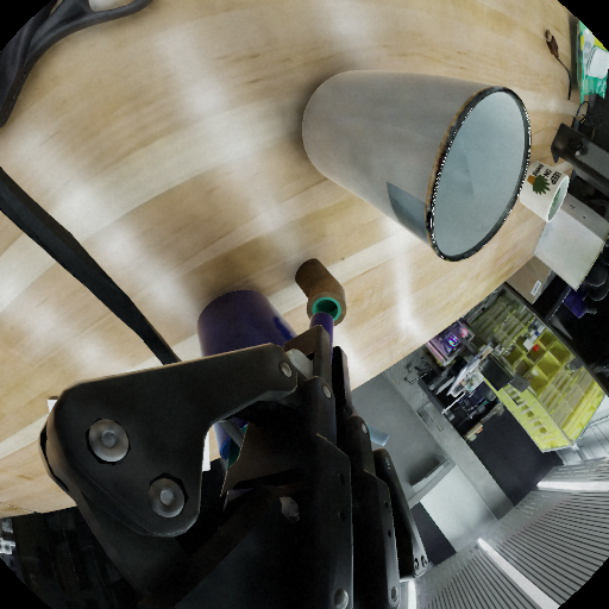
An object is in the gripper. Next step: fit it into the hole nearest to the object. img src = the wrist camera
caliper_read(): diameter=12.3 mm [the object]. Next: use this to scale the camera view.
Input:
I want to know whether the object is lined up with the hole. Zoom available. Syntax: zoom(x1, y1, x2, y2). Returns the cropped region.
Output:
zoom(270, 240, 390, 360)
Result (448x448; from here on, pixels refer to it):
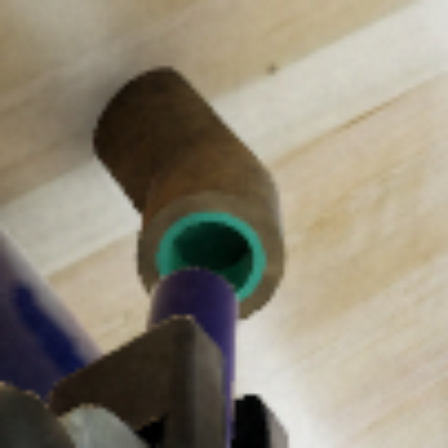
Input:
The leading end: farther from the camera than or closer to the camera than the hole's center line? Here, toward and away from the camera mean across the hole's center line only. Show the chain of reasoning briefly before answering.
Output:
Leading end at (194, 302), hole at (210, 261)
Gap along the axis ≈ 24.2 mm
Pushed straight in, it lands at (199, 233)
Its miss has a component of 27.3 px closer to the camera
Scale that way ≈ 5.59 px/mm
Offset = 27.3 / 5.59 = 4.9 mm
Final answer: closer
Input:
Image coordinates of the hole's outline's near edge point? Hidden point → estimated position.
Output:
(213, 221)
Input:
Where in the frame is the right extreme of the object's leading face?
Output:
(238, 305)
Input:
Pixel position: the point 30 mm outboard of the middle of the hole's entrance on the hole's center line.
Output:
(205, 353)
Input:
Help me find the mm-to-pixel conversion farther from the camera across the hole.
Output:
5.5
